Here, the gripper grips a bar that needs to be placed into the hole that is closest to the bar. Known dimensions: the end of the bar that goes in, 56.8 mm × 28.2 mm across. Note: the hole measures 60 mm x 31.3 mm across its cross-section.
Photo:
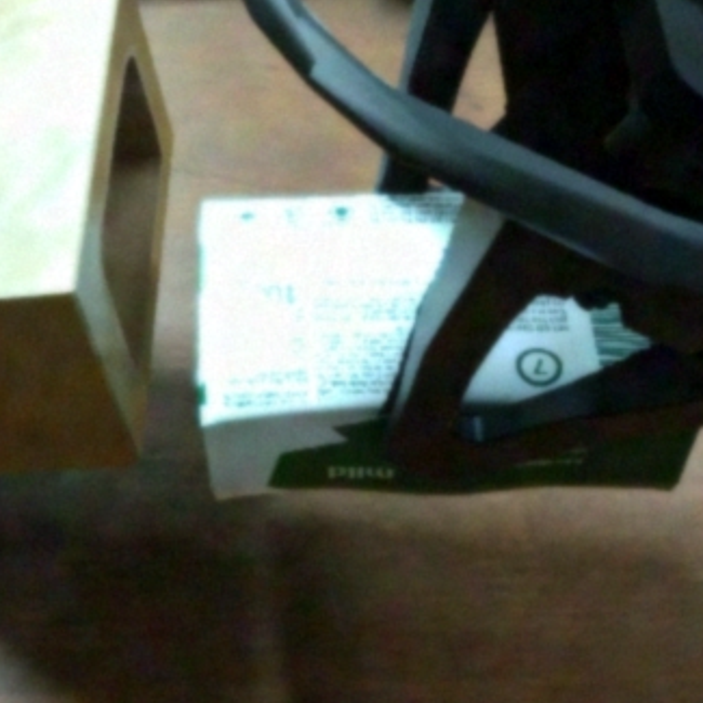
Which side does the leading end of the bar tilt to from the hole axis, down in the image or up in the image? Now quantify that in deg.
up, 4 degrees

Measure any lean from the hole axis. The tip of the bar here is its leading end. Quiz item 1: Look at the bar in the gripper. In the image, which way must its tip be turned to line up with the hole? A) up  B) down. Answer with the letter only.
B

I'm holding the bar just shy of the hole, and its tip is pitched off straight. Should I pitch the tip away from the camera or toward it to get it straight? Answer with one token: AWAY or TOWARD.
AWAY

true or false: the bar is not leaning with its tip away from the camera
true
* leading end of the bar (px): x=200, y=339
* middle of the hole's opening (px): x=133, y=201
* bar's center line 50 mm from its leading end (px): x=469, y=333
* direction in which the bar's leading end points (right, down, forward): [-1.00, 0.02, 0.08]

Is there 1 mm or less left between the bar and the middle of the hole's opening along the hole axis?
no
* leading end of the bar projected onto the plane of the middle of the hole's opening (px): x=146, y=343
